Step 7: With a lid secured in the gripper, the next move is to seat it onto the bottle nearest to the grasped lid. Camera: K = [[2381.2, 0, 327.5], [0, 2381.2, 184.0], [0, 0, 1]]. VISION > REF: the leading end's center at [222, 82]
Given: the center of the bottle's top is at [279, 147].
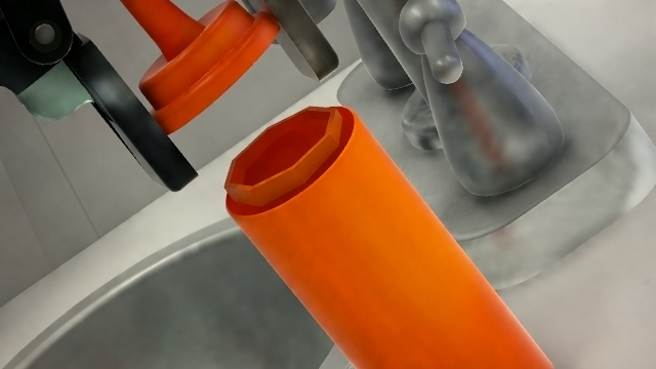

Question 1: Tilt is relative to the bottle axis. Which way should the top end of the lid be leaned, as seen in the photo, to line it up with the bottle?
Right
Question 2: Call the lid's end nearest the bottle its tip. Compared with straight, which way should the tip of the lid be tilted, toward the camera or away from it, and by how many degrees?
Away from the camera, 11°
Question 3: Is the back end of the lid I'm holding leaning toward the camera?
No.
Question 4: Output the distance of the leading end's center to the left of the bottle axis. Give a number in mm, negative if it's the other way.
2.0
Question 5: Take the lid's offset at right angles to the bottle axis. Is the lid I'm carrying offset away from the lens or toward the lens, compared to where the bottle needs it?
It's offset away from the lens.
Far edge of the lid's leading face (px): [217, 73]
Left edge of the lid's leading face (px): [160, 136]
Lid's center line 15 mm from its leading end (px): [176, 30]
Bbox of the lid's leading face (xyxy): [160, 28, 284, 137]
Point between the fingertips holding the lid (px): [249, 125]
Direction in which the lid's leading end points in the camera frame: [0.65, 0.74, 0.19]
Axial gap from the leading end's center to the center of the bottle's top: 18.5 mm
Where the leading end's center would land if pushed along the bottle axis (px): [268, 148]
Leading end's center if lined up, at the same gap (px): [232, 81]
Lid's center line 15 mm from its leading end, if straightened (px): [183, 27]
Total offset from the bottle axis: 3.8 mm
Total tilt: 13°
